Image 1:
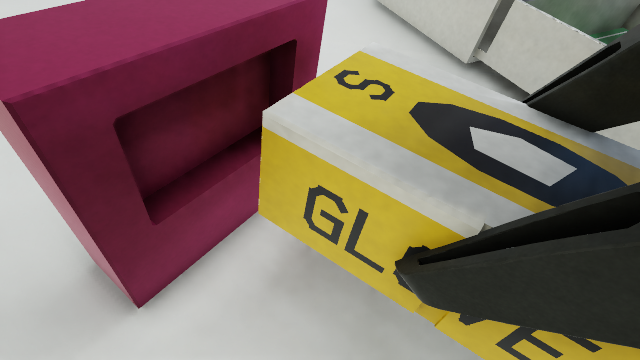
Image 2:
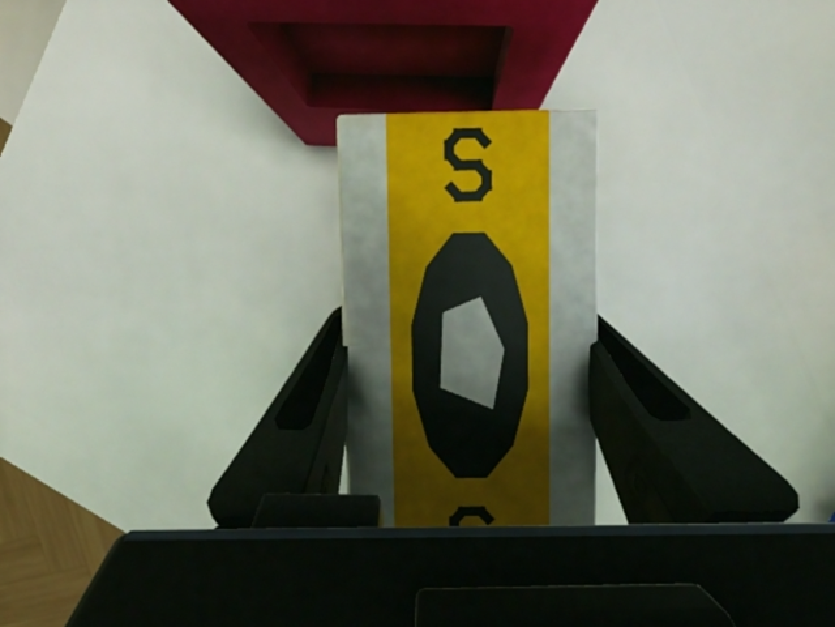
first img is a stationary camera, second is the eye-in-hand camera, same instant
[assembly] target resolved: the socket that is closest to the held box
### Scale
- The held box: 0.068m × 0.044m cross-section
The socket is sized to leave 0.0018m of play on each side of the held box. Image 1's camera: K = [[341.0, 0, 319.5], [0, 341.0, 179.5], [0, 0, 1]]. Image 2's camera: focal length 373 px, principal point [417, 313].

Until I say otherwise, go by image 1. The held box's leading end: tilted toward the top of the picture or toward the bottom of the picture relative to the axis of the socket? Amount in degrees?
Down, 4.0°
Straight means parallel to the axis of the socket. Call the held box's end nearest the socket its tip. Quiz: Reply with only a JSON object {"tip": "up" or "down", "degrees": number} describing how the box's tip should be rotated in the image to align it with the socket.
{"tip": "up", "degrees": 4.0}
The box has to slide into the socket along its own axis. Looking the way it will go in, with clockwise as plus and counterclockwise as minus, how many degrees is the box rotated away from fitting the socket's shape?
+3.0°
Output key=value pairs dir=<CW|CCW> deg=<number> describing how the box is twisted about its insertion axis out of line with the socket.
dir=CW deg=3.0
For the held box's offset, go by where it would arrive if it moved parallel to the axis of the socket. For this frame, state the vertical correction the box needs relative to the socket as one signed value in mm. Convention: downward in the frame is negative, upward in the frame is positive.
-20.1 mm
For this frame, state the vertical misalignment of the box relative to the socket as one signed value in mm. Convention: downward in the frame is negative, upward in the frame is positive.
+20.1 mm
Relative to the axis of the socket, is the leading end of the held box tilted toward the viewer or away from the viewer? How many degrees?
Toward, 2.3°
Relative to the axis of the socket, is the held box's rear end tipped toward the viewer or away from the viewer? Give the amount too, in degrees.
Away, 2.3°
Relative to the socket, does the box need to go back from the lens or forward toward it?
Forward toward the lens, 13.4 mm.
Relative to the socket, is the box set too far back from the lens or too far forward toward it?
Too far back from the lens, 13.4 mm.
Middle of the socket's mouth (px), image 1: [227, 129]
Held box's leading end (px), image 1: [317, 122]
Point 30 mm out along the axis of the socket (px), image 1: [290, 173]
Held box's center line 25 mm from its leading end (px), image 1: [376, 152]
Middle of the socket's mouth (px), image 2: [389, 75]
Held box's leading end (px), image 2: [459, 143]
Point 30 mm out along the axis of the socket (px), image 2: [384, 169]
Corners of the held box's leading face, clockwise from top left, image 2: [335, 112], [600, 106], [544, 165], [362, 169]
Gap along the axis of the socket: 22.2 mm
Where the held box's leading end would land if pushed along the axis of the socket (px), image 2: [463, 70]
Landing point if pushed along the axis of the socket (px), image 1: [273, 95]
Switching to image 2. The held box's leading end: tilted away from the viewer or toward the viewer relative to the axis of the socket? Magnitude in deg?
Away, 1.3°
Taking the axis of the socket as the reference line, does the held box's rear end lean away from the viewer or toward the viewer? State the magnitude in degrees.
Toward, 1.3°
